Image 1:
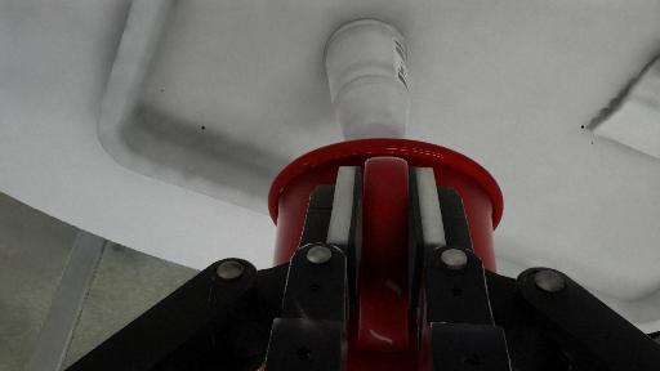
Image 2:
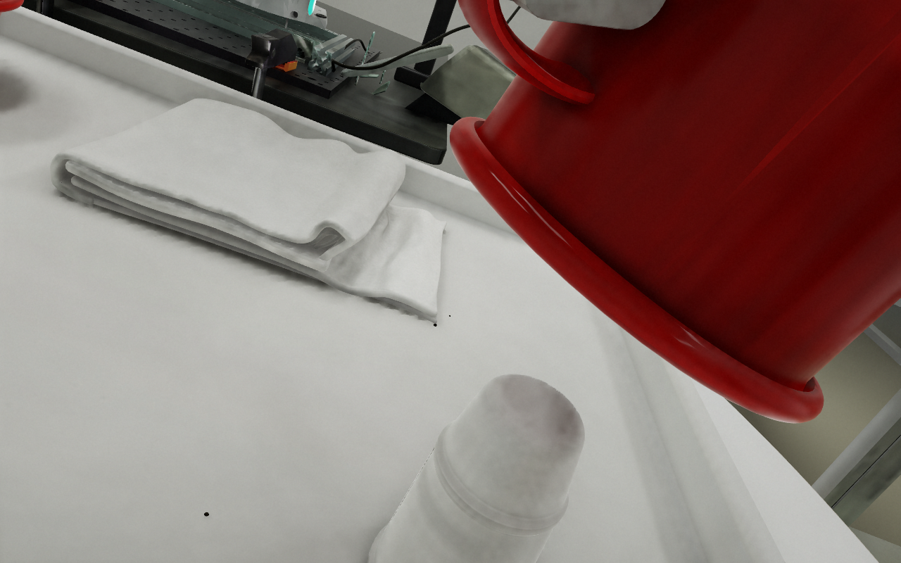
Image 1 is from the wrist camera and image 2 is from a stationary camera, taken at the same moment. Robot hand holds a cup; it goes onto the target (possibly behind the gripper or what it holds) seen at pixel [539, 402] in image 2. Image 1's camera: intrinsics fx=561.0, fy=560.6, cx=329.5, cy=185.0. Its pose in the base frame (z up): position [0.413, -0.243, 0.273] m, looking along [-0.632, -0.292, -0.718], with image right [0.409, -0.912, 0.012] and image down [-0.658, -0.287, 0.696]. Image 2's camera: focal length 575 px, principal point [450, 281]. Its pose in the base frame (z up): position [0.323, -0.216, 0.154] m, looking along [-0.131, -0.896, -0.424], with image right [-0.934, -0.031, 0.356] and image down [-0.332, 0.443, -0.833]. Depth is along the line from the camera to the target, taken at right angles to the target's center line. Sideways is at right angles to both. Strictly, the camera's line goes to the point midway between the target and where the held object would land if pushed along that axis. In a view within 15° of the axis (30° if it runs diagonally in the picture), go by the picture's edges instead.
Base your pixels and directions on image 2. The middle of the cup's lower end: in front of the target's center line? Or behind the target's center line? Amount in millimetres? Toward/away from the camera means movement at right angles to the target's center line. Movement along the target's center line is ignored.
behind, 0.3 mm

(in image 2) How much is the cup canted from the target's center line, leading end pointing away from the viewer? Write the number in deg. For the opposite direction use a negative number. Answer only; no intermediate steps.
-6

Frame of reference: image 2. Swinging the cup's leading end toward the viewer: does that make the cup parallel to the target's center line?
no

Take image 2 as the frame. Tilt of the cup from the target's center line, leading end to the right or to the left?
left
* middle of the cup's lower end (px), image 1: [382, 205]
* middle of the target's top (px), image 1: [375, 140]
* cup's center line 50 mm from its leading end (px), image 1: [381, 326]
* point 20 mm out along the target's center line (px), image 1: [378, 170]
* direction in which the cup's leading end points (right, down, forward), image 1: [0.06, -0.83, 0.56]
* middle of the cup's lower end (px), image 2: [619, 261]
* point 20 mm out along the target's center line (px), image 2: [576, 337]
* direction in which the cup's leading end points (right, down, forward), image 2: [-0.55, 0.75, 0.37]
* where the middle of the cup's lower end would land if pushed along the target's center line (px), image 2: [539, 401]
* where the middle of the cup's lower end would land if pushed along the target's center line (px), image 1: [375, 140]

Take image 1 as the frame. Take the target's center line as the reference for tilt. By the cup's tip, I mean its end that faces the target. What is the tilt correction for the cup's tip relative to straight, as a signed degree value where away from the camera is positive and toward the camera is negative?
+11°

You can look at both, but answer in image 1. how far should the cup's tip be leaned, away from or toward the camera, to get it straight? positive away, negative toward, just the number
+11°
